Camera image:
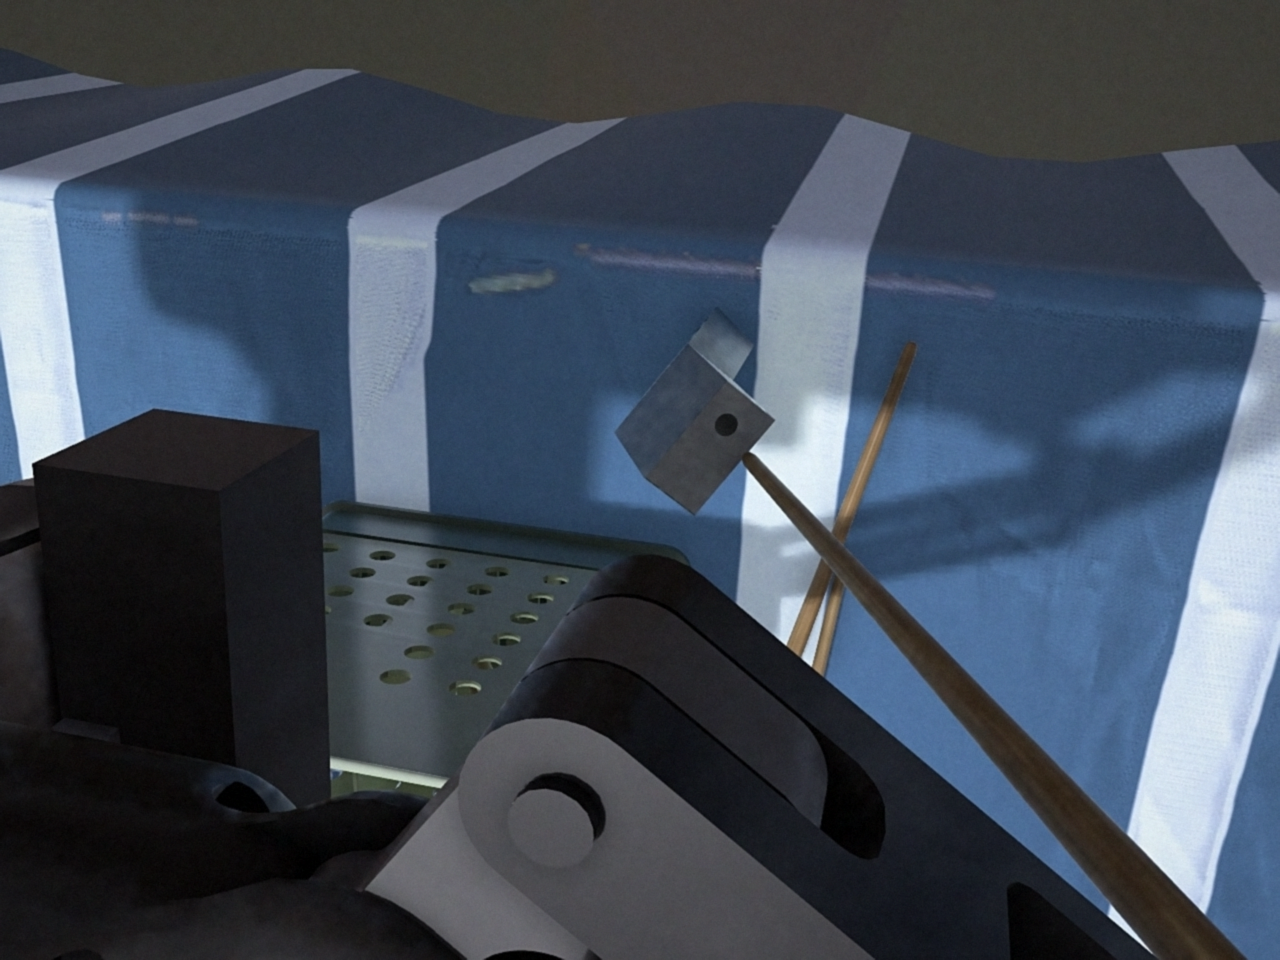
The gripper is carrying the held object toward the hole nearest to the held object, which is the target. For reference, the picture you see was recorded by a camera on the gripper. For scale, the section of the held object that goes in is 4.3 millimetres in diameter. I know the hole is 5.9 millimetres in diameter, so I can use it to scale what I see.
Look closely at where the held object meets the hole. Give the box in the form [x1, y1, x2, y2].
[700, 380, 820, 500]
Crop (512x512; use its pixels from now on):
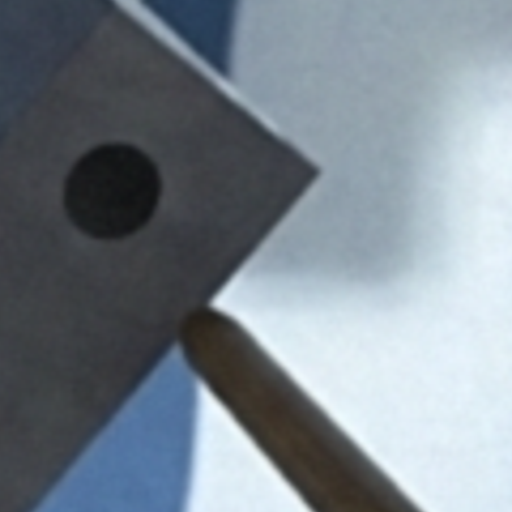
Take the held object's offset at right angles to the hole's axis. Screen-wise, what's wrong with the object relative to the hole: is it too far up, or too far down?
It's too far down on the screen.
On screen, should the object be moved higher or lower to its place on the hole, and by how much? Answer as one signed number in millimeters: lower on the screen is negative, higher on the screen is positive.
+8 mm
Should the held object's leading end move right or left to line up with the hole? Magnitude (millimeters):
Left, 5 mm
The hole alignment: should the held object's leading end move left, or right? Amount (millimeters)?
Left, 5 mm
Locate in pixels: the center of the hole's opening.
[112, 191]
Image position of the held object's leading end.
[199, 327]
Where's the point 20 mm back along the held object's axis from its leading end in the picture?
[307, 447]
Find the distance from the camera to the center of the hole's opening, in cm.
30.8 cm
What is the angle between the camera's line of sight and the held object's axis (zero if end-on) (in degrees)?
26°
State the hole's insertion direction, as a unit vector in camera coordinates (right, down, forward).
[-0.22, -0.34, 0.92]
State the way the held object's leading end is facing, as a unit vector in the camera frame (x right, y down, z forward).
[-0.22, -0.34, 0.91]
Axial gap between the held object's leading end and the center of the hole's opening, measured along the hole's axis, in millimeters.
1 mm
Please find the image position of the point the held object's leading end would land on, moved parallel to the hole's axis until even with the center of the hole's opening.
[191, 319]
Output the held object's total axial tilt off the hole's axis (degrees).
0°
